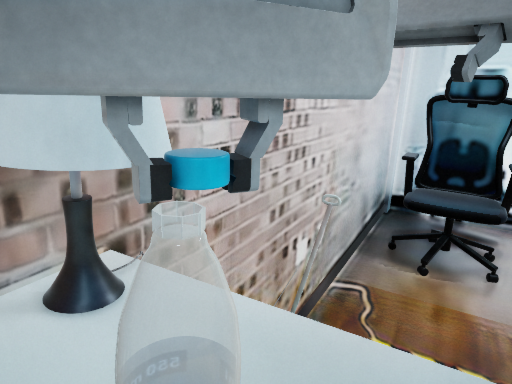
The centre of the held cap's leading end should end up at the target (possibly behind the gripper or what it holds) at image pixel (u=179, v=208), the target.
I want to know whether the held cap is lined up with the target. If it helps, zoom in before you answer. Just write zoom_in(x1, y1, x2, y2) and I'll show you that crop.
zoom_in(120, 110, 270, 260)
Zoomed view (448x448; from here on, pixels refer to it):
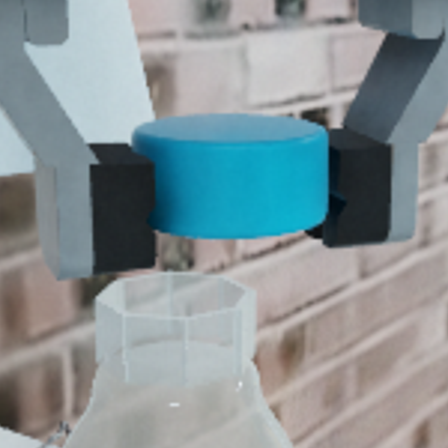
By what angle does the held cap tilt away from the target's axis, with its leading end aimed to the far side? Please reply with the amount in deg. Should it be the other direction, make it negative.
-1
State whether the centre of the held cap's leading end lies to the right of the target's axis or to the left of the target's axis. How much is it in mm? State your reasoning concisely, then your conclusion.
Leading end at (232, 217), target at (176, 293)
Gap along the axis ≈ 12.2 mm
Pushed straight on, it lands at (231, 288)
Its miss has a component of 55.2 px right
Scale that way ≈ 6.19 px/mm
Offset = 55.2 / 6.19 = 8.9 mm
Answer: right, 8.9 mm
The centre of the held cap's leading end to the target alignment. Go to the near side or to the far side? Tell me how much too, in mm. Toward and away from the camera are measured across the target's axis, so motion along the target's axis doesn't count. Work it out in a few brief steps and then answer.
Leading end at (232, 217), target at (176, 293)
Gap along the axis ≈ 12.2 mm
Pushed straight on, it lands at (231, 288)
Its miss has a component of 4.6 px to the far side
Scale that way ≈ 1.9 px/mm
Offset = 4.6 / 1.9 = 2.4 mm
Answer: near side, 2.4 mm
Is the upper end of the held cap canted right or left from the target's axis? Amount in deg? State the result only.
left, 1 deg
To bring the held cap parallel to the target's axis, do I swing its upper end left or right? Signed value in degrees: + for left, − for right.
-1
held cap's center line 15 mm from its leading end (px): (230, 126)
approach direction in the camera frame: [-0.05, 0.96, 0.27]
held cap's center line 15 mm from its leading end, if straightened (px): (232, 126)
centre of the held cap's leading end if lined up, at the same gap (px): (176, 221)
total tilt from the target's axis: 1 deg
